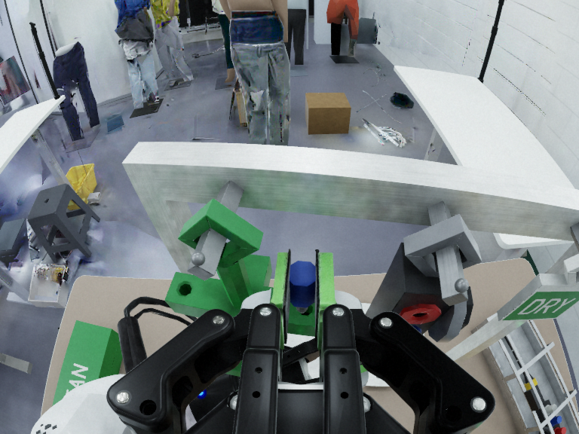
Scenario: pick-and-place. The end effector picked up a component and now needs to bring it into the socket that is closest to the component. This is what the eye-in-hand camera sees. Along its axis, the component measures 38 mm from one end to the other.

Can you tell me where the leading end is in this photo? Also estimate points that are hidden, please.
(302, 310)
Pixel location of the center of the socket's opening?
(305, 308)
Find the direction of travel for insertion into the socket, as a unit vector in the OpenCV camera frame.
[0.03, 0.65, 0.76]
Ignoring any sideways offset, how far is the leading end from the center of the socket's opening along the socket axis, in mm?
11 mm
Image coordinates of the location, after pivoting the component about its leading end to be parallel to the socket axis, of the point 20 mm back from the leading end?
(302, 296)
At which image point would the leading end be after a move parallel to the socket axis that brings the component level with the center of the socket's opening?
(301, 317)
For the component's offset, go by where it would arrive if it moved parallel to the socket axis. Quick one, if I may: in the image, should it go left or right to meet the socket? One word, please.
right
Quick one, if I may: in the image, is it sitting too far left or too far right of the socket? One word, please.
left
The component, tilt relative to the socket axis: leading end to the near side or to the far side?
near side
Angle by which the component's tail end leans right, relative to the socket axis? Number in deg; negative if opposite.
-0.6
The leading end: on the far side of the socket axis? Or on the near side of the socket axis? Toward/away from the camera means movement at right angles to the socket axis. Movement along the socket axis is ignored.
near side
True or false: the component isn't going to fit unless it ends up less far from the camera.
False
